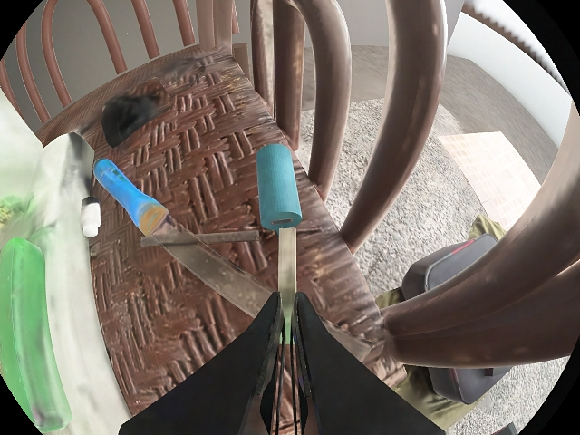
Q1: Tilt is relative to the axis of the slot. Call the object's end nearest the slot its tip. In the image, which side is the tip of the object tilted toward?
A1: Right
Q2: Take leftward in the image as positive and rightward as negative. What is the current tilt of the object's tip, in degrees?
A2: -7°
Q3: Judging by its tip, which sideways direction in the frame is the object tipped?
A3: Right
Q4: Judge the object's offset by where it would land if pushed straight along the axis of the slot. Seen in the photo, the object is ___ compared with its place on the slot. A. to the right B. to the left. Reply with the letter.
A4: A
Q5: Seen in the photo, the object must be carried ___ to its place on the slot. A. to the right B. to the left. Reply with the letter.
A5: B
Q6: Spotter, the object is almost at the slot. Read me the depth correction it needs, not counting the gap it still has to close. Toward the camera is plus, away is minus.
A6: +2 mm
